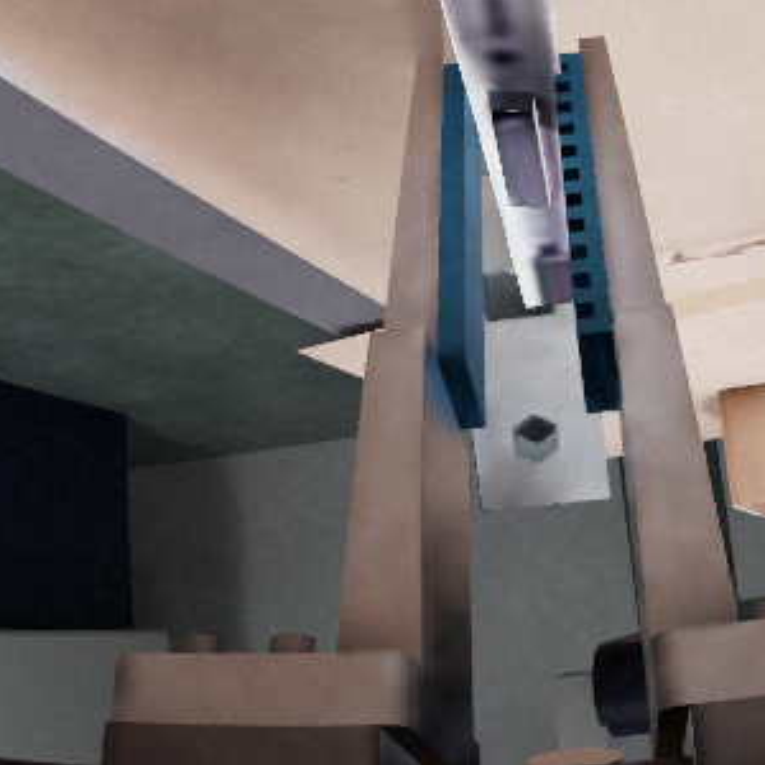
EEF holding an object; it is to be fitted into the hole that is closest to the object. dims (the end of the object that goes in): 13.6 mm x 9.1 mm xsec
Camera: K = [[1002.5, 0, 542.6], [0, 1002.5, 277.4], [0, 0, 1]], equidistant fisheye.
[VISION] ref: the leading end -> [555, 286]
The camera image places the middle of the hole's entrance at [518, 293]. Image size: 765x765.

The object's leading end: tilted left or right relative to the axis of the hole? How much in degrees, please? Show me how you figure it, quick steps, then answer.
Leading end at [555, 286]
50 mm back along its center line: [536, 177]
If it were straight, that would be at [563, 281]
The difference has a component of 26.0 px left
At about 6.16 px/mm, that's 26.0 / 6.16 = 4.2 mm
Its tail end leans asin(4.2 / 50) = 5° that way, so its leading end points right
Answer: 5° right
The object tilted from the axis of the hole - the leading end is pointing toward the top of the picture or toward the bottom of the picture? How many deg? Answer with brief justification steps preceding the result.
Leading end at [555, 286]
50 mm back along its center line: [536, 177]
If it were straight, that would be at [563, 281]
The difference has a component of 105.5 px toward the top of the picture
At about 6.14 px/mm, that's 105.5 / 6.14 = 17.2 mm
Its tail end leans asin(17.2 / 50) = 20° that way, so its leading end points toward the bottom of the picture
Answer: 20° down
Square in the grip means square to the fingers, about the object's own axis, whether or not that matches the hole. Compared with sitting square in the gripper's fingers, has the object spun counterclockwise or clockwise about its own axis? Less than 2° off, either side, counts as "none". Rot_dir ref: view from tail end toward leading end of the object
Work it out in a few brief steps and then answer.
Across its leading end, its midline runs from [524, 290] to [587, 283]
Square in the fingers, that would run from [524, 290] to [587, 283]
So it's rolled about 0°
Answer: none
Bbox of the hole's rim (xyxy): [480, 264, 557, 323]
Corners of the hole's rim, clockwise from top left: [480, 272], [551, 264], [557, 314], [486, 323]
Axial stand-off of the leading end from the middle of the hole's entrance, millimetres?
Unclear when looking along the axis: about 0 to 22 mm. A look from the side would settle it.
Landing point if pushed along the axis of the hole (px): [555, 287]
